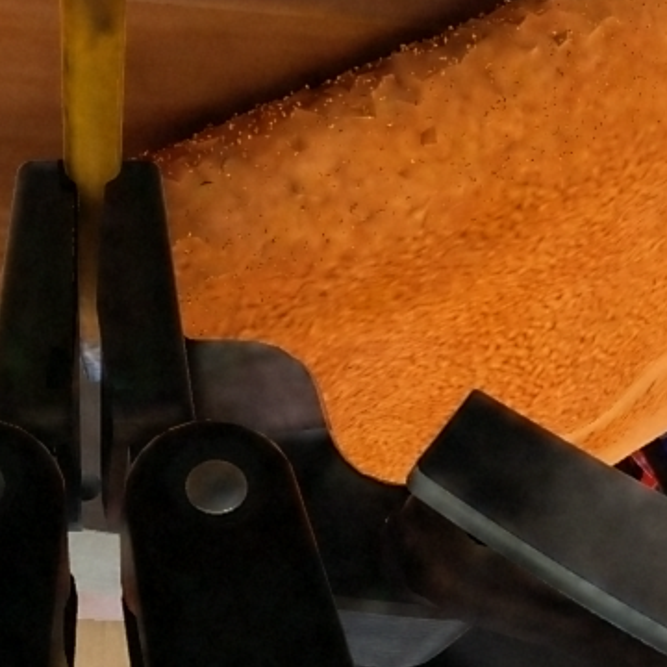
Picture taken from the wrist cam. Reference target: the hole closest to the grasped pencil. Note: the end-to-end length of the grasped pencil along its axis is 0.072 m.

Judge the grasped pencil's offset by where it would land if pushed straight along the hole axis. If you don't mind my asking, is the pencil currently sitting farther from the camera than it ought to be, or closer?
farther
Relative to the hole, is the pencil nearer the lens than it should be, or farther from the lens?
Farther
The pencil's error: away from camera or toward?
Away from the camera.
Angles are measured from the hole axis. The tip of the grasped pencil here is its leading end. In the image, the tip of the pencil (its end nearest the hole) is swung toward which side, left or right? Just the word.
right
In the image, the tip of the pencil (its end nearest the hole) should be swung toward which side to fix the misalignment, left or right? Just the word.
left
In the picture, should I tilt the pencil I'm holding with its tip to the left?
Yes
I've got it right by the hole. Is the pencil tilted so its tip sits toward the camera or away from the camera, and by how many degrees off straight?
Tip away from the camera, 4.0°
